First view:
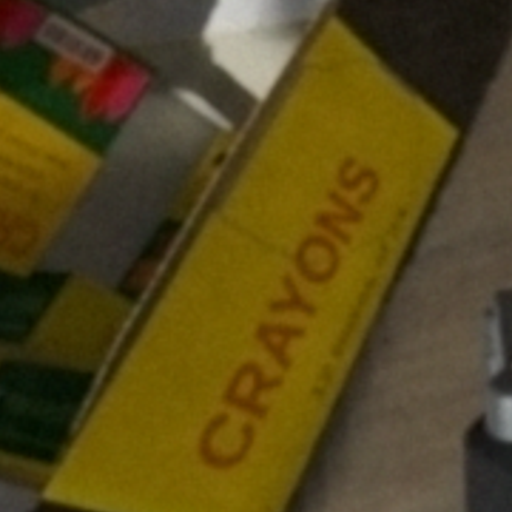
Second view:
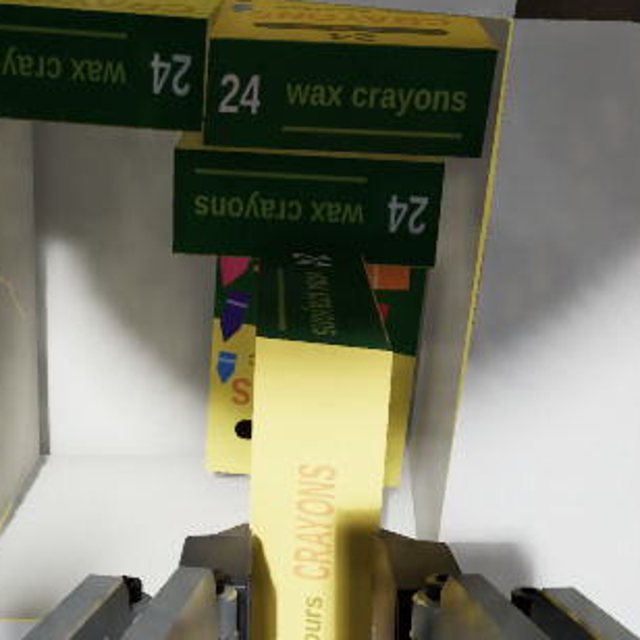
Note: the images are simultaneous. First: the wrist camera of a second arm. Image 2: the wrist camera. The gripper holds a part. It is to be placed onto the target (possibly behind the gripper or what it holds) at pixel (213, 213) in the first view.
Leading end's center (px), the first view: x=79, y=163
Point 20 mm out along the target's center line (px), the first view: x=180, y=194
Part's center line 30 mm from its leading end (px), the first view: x=11, y=129
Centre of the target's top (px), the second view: x=312, y=355
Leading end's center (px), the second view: x=302, y=421
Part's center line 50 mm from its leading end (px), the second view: x=298, y=516
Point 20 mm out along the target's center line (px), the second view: x=312, y=381
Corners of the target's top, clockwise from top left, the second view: x=219, y=211, x=433, y=229, x=398, y=486, x=202, y=469
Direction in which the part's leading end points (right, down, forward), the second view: [0.05, -0.28, 0.96]
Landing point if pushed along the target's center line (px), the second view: x=304, y=321
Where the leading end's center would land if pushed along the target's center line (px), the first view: x=204, y=236

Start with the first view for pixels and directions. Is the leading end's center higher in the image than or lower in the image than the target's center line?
Lower

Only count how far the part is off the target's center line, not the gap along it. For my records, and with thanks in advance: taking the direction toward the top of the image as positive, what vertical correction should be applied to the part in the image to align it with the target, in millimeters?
+10.4 mm

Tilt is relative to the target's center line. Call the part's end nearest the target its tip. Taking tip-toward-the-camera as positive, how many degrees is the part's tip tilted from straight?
-2 degrees

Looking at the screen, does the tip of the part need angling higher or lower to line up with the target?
Lower

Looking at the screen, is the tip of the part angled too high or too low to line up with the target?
Too high

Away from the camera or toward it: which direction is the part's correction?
Away from the camera.

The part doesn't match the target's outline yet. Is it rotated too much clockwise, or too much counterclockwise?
It's rotated too much counterclockwise.

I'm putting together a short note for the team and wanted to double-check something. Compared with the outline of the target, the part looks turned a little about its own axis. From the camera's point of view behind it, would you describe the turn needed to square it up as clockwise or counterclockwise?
Clockwise

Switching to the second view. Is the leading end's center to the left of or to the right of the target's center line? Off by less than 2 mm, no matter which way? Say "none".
Left

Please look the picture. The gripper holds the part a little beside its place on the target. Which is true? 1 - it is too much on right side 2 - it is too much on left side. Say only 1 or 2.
2

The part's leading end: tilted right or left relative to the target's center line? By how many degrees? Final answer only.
Right, 1°

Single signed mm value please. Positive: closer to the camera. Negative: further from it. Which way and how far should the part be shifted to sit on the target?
-12.1
